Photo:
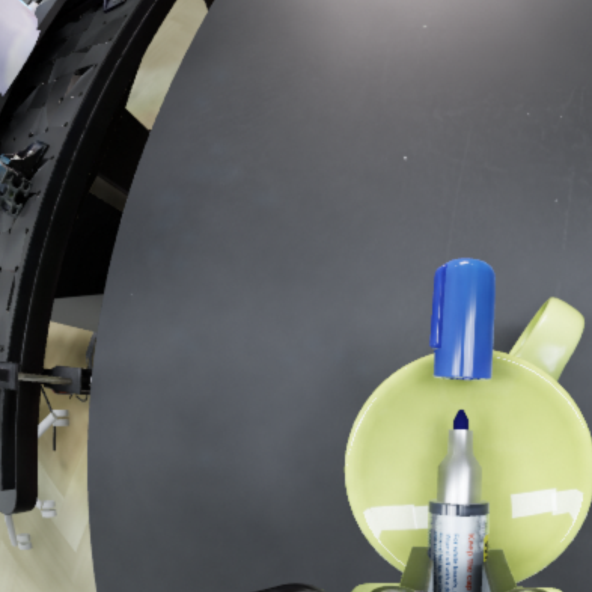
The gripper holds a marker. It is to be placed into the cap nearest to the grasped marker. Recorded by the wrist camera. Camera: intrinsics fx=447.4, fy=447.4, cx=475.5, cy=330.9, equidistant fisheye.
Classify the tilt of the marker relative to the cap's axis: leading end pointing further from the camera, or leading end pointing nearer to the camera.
Further
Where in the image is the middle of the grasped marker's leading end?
[461, 409]
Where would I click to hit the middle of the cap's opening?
[462, 378]
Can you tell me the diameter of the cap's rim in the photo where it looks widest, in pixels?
43 px
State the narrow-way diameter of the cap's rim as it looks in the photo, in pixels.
2 px
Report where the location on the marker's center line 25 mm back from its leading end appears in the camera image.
[459, 493]
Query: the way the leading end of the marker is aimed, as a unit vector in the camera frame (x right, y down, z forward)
[0.02, -0.96, 0.26]
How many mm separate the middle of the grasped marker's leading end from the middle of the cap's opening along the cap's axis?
9 mm
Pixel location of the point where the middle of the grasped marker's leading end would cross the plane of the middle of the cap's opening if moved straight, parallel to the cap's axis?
[462, 378]
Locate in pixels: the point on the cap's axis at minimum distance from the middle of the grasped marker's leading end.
[461, 408]
